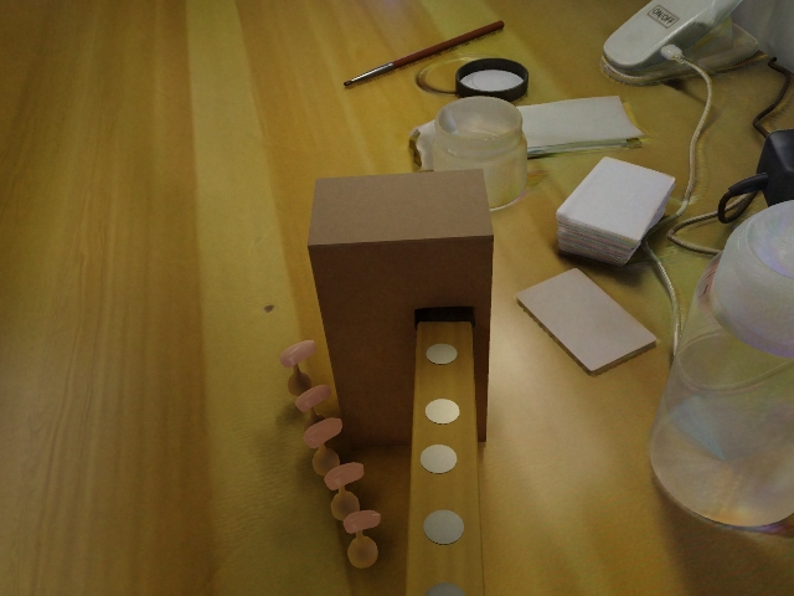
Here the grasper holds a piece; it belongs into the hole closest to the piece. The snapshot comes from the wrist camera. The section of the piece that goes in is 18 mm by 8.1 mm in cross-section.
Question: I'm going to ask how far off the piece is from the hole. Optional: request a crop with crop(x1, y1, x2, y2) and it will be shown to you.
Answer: crop(300, 220, 570, 490)
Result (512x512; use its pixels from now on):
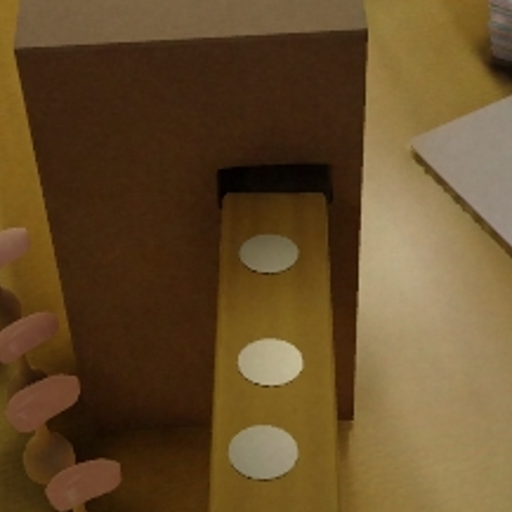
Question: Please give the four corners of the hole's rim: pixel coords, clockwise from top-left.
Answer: (214, 167), (333, 161), (333, 204), (217, 210)
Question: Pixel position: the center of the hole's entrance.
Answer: (274, 186)
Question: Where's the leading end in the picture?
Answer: (274, 208)
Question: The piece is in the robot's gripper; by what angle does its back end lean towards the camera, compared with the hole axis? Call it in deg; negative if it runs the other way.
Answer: 8
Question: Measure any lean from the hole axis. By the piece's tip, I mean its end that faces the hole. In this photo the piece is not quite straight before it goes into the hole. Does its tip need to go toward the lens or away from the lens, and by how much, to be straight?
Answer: Toward the lens, 8°
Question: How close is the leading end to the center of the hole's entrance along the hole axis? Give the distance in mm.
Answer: 5.9 mm
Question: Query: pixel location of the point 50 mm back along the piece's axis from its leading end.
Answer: (274, 421)
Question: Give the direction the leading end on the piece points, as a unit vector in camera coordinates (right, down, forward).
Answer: [0.05, -0.59, 0.80]
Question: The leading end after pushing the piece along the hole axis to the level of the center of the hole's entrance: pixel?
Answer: (272, 184)
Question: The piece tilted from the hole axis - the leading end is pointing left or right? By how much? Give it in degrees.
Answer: Right, 3°
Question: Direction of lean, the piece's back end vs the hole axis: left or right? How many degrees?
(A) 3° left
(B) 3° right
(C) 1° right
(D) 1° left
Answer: A
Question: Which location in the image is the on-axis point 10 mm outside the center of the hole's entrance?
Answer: (278, 227)
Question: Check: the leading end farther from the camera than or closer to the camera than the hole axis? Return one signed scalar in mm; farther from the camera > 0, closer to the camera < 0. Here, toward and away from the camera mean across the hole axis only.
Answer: -0.5
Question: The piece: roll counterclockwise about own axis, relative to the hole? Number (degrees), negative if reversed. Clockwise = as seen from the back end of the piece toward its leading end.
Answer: -1
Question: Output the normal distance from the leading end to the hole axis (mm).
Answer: 0.6 mm
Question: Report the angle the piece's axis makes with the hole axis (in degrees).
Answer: 9°
